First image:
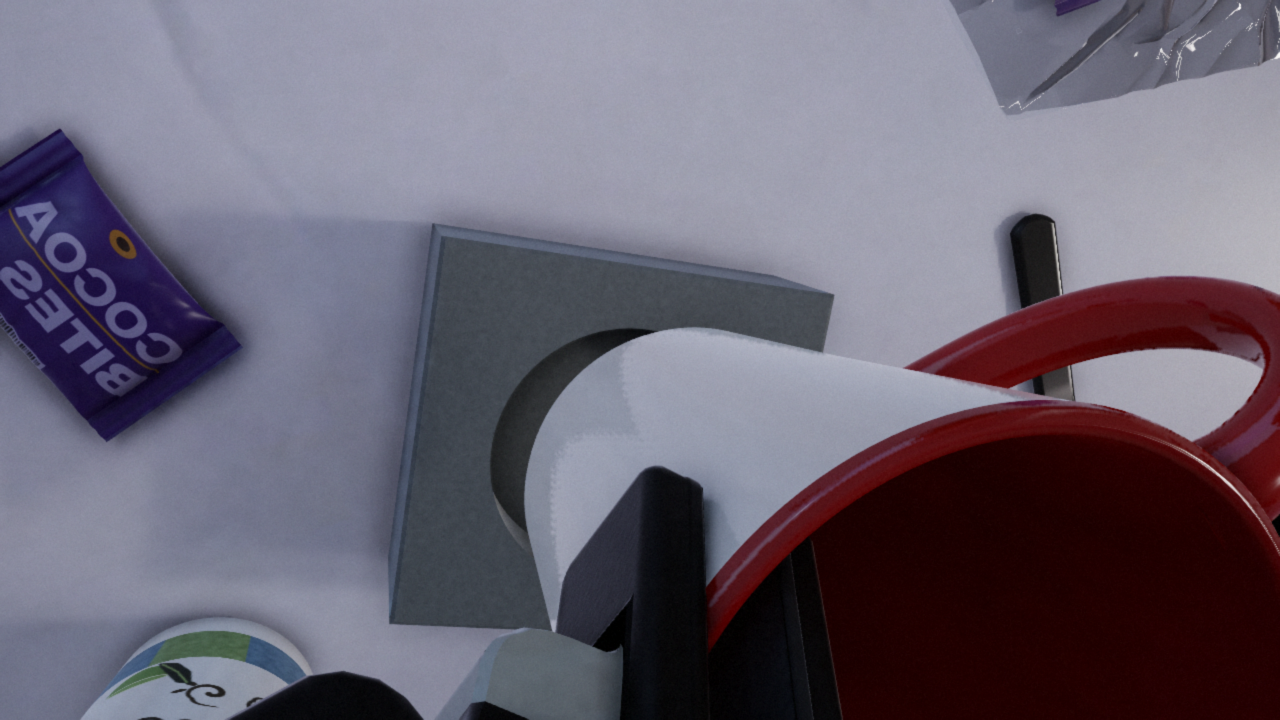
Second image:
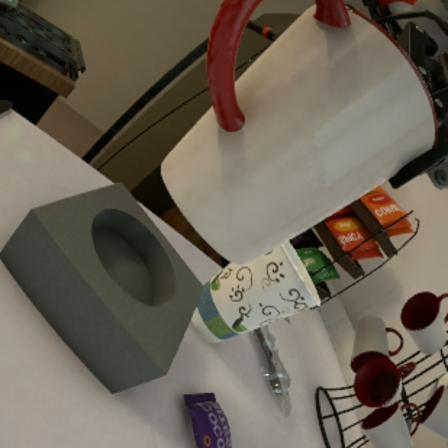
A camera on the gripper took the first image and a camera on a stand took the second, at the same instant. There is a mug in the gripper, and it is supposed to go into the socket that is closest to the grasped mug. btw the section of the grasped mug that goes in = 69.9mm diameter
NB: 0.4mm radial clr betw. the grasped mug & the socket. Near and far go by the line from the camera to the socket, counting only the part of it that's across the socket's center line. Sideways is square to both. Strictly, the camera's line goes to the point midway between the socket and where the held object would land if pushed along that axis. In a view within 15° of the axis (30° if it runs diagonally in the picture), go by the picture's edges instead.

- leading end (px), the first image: (678, 481)
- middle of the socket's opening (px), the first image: (624, 459)
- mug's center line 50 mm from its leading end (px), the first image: (776, 576)
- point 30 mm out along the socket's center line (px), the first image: (653, 497)
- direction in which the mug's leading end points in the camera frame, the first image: [-0.28, -0.20, 0.94]
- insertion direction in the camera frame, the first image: [-0.25, -0.20, 0.95]
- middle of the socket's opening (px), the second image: (137, 254)
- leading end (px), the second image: (206, 211)
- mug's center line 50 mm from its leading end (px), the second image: (284, 148)
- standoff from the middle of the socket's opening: 54 mm
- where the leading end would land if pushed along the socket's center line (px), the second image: (133, 265)
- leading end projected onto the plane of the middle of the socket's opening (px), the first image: (619, 415)
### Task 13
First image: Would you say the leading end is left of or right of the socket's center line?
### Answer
left
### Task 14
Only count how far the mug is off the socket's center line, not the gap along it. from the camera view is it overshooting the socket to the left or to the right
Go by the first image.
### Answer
to the left
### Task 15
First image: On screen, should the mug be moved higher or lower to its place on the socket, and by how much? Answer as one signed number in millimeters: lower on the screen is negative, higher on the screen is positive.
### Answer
-12 mm
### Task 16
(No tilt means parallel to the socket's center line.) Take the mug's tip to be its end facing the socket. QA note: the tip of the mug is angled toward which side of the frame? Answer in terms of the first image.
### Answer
Left
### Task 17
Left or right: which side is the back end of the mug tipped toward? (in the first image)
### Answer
Right
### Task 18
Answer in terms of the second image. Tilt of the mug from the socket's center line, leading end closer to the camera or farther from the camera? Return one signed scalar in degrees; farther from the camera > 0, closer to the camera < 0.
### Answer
1
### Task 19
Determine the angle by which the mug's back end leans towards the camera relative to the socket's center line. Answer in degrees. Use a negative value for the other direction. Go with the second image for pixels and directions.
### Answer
1
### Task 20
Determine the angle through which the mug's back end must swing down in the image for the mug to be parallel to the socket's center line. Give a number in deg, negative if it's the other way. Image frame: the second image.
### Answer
2
